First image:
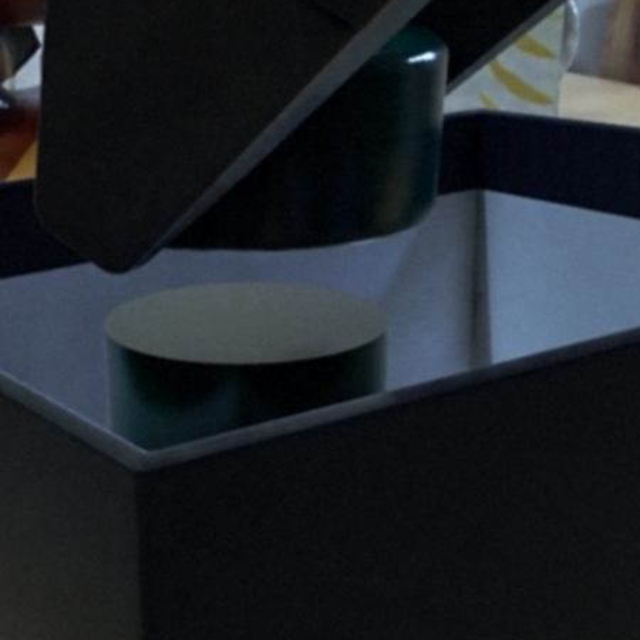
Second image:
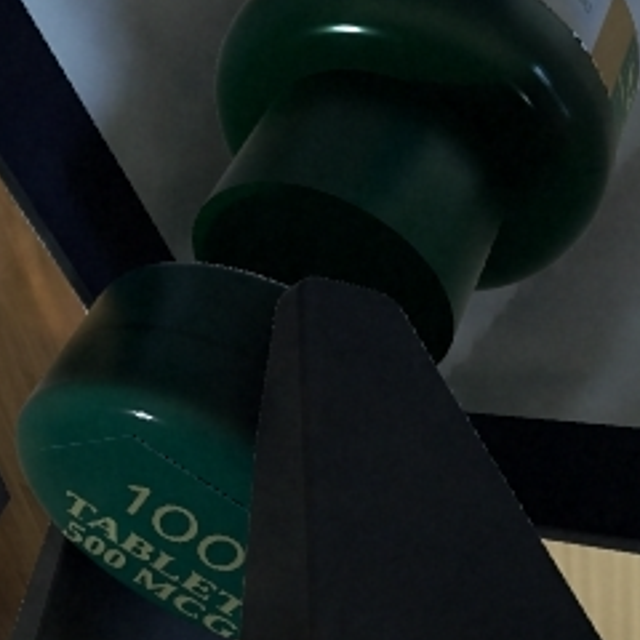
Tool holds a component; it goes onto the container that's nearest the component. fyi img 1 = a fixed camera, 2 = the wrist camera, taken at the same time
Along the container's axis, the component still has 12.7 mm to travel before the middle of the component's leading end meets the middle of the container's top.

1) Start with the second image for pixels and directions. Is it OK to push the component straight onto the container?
Not yet. Move the component 3.7 mm to the near side. Then slide it straight on.
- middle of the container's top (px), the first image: (245,318)
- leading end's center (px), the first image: (239,210)
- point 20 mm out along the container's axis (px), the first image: (243,133)
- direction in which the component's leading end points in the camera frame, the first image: [0.02, 0.94, 0.35]
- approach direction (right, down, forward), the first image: [0.04, 0.93, 0.35]
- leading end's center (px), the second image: (261,393)
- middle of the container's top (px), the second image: (317,288)
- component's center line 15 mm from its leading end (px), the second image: (199,514)
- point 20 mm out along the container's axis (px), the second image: (239,433)
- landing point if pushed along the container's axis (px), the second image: (308,305)
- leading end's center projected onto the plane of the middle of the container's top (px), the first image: (240,328)
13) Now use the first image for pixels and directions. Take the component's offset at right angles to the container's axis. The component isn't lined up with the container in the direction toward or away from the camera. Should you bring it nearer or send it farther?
Farther
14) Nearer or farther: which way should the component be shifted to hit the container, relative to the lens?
Farther
